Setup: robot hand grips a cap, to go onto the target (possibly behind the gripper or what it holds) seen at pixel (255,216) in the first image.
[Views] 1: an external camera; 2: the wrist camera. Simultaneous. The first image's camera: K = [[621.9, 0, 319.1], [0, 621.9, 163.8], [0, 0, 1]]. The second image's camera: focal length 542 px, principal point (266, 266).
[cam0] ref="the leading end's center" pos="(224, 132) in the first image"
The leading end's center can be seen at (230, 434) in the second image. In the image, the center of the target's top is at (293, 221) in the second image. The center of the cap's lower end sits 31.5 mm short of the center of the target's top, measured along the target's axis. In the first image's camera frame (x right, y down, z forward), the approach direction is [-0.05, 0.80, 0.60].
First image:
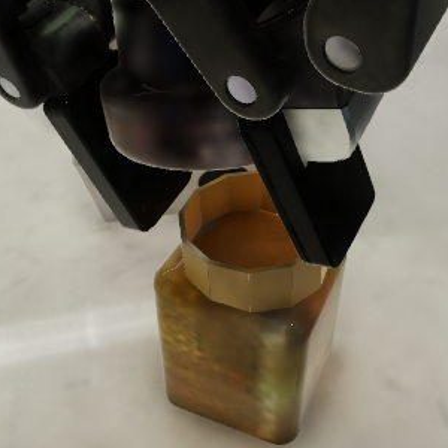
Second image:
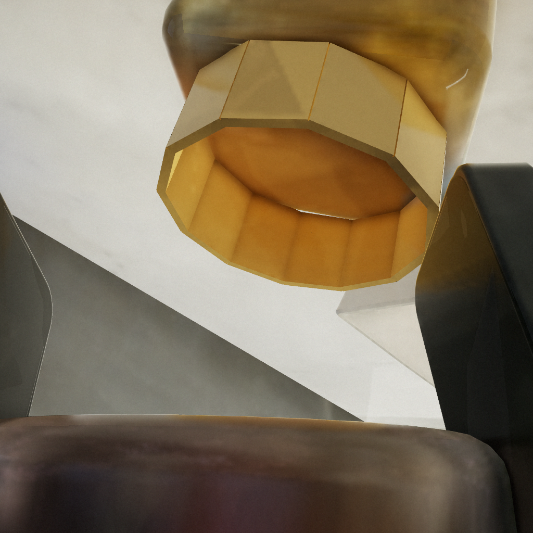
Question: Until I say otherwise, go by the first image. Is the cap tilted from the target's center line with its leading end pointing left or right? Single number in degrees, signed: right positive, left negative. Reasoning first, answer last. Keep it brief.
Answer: Leading end at (224, 132)
10 mm back along its center line: (217, 86)
If it were straight, that would be at (222, 91)
The difference has a component of 4.8 px left
At about 5.0 px/mm, that's 4.8 / 5.0 = 1.0 mm
Its back end leans asin(1.0 / 10) = 6° that way, so its leading end points right
Final answer: 6

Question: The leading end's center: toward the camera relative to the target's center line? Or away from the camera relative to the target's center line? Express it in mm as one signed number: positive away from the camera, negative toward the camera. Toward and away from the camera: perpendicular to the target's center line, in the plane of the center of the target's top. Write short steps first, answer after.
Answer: The first image: leading end at (224, 132), target at (255, 216)
The second image: leading end at (230, 434), target at (293, 221)
Let g be the gap along the axis, d the offset away from the first image's camera, and s the offset to the right in the first image
s ≈ -6.5 mm
In the first image it looks 17.8 mm out along the axis: 0.75 g + 0.66 d + 0.02 s = 17.8
In the second image it looks -0.6 mm across the axis (right is positive): 0.65 d - 0.76 s = -0.6
Solving: g = 31.4 mm, d = -8.5 mm
Final answer: -8.5

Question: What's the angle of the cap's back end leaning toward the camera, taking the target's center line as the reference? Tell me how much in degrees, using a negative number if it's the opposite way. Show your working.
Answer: If it were straight, the cap would be seen about 56° from end-on
It's seen about 70° from end-on
Its back end leans 70 - 56 = 14° away from the camera, so its leading end points toward the camera
Final answer: -14
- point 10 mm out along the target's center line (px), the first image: (255, 185)
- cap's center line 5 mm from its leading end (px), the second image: (228, 493)
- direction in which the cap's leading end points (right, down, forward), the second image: [0.02, -0.93, 0.36]
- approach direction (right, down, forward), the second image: [0.24, -0.85, 0.47]
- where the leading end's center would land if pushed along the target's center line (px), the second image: (300, 171)
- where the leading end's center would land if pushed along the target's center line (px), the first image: (229, 241)
